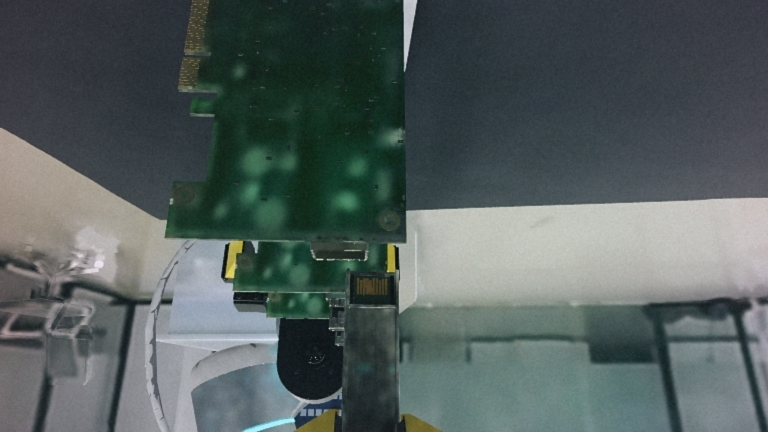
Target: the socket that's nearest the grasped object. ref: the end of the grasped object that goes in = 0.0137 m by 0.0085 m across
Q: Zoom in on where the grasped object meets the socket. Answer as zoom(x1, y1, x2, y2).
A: zoom(270, 112, 590, 432)
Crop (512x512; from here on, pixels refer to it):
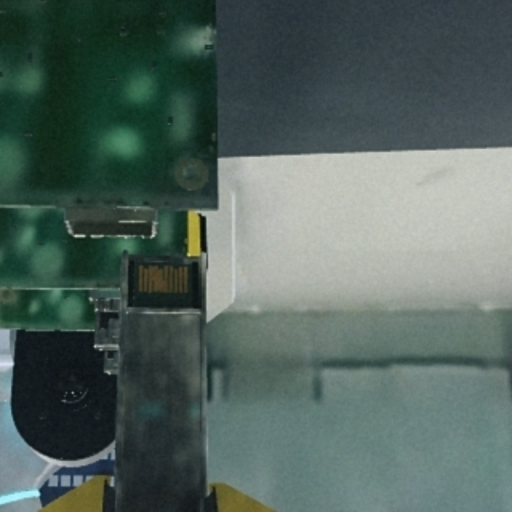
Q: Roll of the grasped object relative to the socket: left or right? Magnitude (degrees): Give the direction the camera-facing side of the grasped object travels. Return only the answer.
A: 2° right
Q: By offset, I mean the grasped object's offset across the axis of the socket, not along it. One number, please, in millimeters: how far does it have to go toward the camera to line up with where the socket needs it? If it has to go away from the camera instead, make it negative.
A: -4 mm
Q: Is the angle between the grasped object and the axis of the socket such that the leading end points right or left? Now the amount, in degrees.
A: 0°
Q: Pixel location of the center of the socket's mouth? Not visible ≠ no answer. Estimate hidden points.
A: [112, 228]
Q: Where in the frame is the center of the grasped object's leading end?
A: [163, 252]
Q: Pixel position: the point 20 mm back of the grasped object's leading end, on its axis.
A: [161, 378]
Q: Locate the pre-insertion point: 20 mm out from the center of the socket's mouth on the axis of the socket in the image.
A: [108, 347]
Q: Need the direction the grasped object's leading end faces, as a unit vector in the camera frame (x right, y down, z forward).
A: [0.00, -0.94, 0.34]
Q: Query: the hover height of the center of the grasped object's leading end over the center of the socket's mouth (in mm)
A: 5
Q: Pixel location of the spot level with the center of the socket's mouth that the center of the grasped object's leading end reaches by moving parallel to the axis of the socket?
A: [163, 222]
